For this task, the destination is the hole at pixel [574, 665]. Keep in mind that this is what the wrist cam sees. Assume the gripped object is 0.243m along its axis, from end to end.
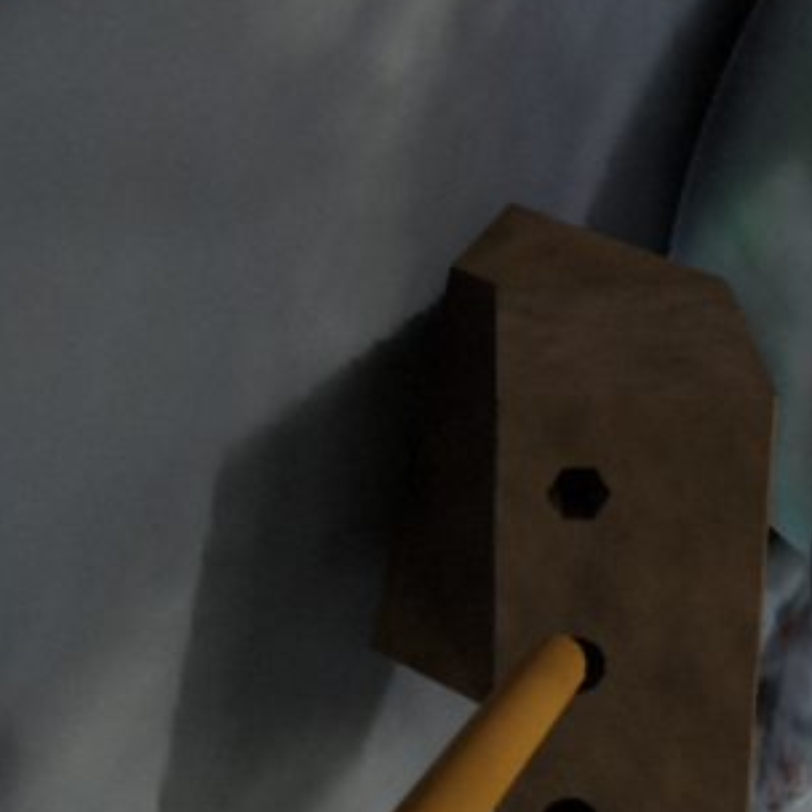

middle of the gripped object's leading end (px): (559, 658)
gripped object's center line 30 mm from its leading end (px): (470, 776)
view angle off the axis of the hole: 27 deg
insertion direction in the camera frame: [0.13, -0.40, 0.91]
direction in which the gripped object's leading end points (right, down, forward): [0.42, -0.31, 0.85]
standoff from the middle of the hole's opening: 35 mm
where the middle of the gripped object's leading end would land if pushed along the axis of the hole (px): (550, 528)
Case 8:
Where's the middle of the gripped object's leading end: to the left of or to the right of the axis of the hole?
left
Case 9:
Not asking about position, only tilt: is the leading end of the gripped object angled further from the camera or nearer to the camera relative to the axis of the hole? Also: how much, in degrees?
further, 6 deg
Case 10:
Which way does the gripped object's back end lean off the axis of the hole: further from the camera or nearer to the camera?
nearer
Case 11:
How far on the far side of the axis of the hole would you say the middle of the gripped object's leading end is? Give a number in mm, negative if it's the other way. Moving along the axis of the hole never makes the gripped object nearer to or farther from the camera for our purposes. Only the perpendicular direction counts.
-19
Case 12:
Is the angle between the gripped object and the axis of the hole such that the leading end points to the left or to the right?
right
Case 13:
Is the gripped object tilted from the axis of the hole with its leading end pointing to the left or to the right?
right
